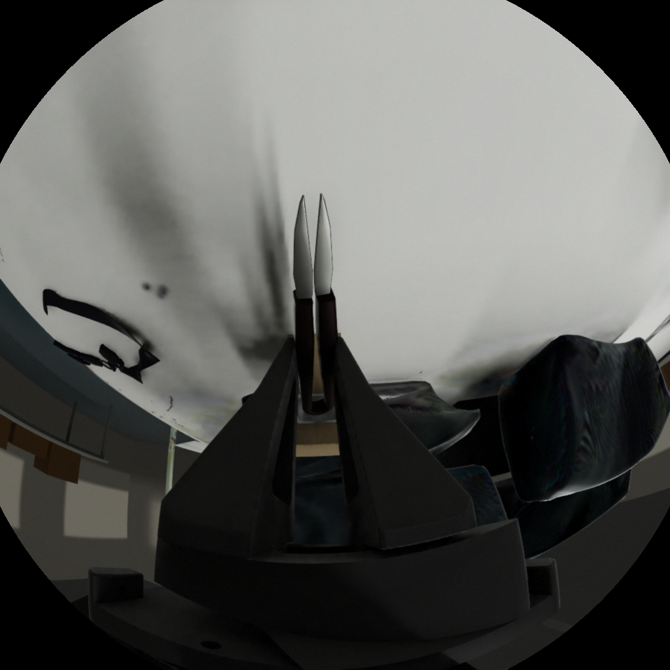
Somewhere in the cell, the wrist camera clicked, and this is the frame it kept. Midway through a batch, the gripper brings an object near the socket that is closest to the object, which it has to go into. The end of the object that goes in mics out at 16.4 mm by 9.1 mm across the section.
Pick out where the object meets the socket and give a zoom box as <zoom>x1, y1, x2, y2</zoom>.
<zoom>240, 310, 380, 450</zoom>
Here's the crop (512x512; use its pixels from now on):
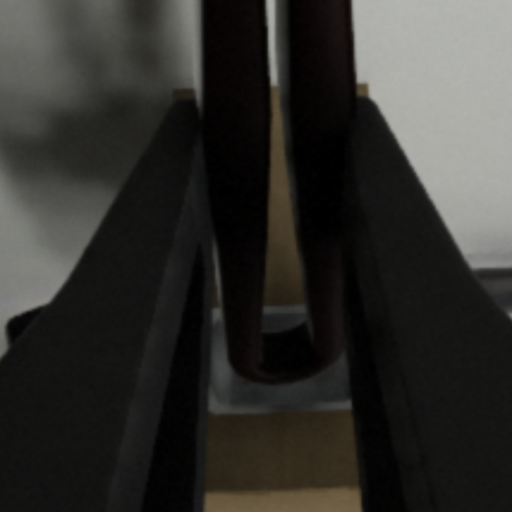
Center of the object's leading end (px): (285, 364)
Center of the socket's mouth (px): (284, 357)
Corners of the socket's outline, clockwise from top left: (211, 315), (353, 310), (360, 400), (212, 406)
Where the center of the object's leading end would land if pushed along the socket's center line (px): (285, 372)
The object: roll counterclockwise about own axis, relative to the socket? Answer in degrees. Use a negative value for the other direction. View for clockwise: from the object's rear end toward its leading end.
9
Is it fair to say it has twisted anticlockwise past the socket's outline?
Yes
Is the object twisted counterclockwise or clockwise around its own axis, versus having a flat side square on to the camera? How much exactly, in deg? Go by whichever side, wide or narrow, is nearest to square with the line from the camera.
Counterclockwise, 8 degrees
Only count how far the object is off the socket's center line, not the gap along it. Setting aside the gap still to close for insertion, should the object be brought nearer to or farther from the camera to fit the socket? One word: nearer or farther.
farther
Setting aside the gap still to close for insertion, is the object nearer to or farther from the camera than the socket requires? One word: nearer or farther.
nearer
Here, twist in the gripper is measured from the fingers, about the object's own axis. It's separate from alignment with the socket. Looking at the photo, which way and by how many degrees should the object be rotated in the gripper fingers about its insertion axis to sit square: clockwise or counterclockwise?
clockwise, 10°
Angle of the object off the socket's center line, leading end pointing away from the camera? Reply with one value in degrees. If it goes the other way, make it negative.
-10
